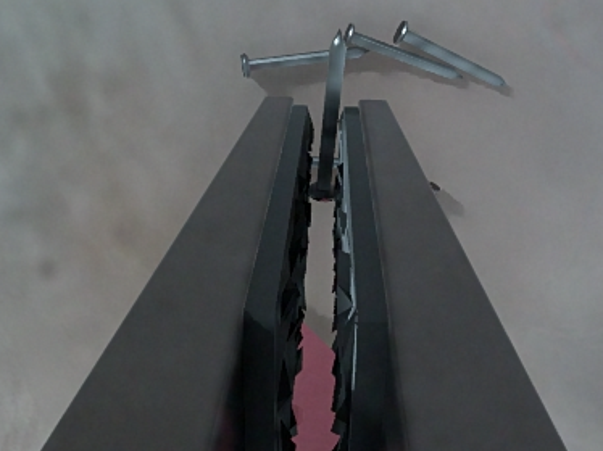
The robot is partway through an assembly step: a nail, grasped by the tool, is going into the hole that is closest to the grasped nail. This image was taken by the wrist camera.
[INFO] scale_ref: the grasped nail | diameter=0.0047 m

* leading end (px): (322, 194)
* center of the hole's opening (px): (286, 416)
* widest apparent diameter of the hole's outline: 38 px
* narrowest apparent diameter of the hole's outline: 26 px
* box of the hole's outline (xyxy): [267, 403, 305, 429]
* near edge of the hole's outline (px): (285, 429)
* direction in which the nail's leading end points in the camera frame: [-0.10, 0.85, 0.53]
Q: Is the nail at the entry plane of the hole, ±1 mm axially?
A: no
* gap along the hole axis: 31.4 mm
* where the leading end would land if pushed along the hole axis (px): (326, 375)
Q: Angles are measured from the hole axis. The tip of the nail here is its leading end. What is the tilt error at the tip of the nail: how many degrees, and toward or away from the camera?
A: 11° away from the camera
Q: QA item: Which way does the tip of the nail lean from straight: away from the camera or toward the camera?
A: The tip leans 11° away from the camera.
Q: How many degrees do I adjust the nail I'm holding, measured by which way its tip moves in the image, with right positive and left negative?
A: 6°
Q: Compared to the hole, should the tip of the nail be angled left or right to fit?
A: Right.
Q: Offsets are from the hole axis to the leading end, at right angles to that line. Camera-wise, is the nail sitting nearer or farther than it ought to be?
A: farther
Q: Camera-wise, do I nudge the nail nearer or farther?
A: nearer
